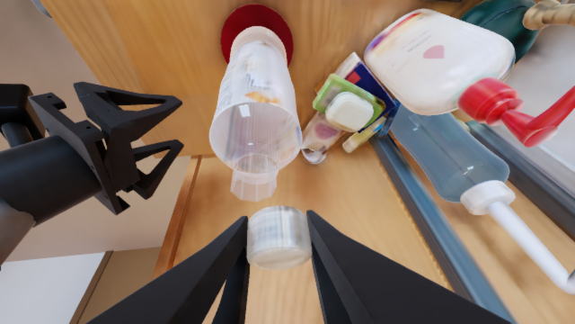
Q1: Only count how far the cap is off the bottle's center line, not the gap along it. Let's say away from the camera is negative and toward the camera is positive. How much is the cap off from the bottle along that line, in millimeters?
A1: -6.0 mm
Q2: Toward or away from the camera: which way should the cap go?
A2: Toward the camera
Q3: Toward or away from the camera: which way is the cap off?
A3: Away from the camera
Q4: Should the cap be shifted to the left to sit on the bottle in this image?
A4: Yes
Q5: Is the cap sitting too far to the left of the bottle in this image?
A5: No
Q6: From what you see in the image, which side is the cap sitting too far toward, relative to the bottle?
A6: The right
